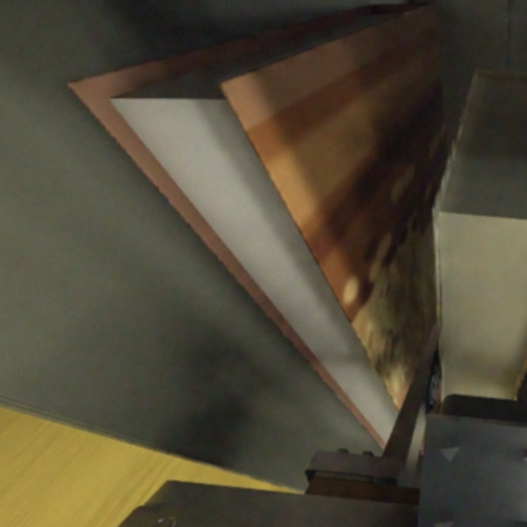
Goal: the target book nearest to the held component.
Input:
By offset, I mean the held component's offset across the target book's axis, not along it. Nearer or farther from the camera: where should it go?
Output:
nearer
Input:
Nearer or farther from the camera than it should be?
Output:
farther
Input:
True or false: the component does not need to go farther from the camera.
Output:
True
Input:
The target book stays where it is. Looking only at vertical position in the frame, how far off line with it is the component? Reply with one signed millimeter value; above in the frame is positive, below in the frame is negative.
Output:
-7.6 mm
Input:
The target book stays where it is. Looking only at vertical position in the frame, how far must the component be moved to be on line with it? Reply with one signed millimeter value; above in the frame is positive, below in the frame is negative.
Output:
+7.6 mm
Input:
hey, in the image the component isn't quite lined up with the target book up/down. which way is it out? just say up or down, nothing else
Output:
down
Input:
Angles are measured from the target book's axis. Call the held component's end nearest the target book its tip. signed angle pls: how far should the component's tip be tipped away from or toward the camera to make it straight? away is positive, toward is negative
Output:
+7°
